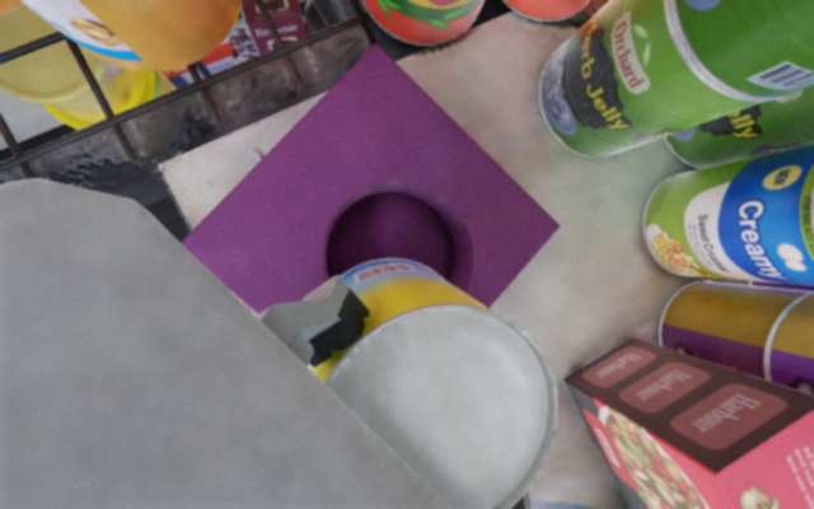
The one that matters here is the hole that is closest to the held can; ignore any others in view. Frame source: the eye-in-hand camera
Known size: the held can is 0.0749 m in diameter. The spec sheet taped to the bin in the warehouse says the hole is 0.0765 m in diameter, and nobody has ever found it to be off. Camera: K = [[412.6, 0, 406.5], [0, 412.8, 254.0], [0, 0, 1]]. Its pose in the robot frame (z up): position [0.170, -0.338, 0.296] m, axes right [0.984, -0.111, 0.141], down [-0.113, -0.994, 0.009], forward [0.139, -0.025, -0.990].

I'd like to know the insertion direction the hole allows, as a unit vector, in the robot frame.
[0.00, 0.00, -1.00]

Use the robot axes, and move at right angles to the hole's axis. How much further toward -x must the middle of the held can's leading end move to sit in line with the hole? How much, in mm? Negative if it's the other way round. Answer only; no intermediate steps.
-10.8

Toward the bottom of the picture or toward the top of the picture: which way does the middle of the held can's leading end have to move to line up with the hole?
up

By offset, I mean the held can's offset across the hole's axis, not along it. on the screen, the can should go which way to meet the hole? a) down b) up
b

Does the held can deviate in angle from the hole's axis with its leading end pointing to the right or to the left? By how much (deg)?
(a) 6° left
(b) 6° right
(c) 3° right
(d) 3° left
a

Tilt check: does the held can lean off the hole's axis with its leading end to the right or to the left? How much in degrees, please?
left, 6°

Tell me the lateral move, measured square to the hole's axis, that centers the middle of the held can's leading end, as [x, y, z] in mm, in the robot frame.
[10.8, 35.9, 0.0]

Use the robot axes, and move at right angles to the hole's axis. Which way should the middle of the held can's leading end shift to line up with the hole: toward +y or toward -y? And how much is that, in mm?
+y, 35.9 mm

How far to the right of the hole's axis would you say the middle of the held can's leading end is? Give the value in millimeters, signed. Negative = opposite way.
-6.7

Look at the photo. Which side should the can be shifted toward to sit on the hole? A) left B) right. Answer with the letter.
B

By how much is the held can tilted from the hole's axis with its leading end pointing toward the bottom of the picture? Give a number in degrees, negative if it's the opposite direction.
-9
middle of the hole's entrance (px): (399, 257)
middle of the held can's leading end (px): (388, 336)
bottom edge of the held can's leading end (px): (386, 411)
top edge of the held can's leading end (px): (391, 257)
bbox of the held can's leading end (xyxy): [306, 257, 463, 411]
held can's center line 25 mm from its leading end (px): (400, 357)
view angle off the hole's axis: 7°
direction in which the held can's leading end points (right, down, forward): [-0.24, -0.16, 0.96]

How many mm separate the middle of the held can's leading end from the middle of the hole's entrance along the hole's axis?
Unclear from nearly end-on: roughly 1 to 23 mm. A look from the side would settle it.
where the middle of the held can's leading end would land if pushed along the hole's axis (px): (386, 331)
